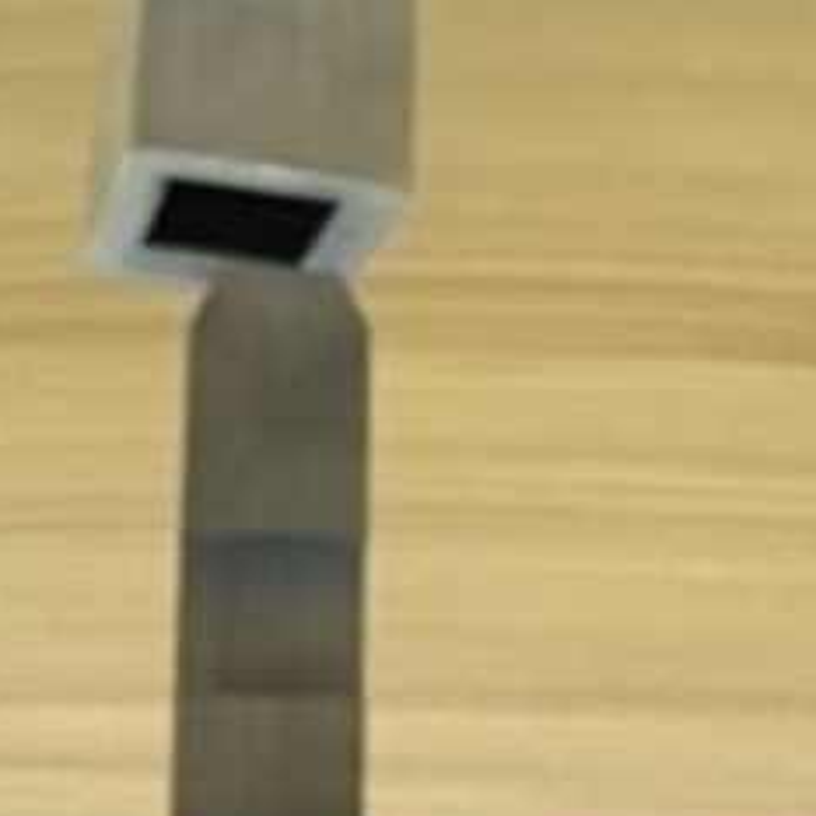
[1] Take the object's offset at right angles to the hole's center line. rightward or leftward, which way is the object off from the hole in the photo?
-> rightward
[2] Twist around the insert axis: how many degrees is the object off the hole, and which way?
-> 13°, counterclockwise
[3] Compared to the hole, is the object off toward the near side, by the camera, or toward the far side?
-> Toward the near side, 3.2 mm.
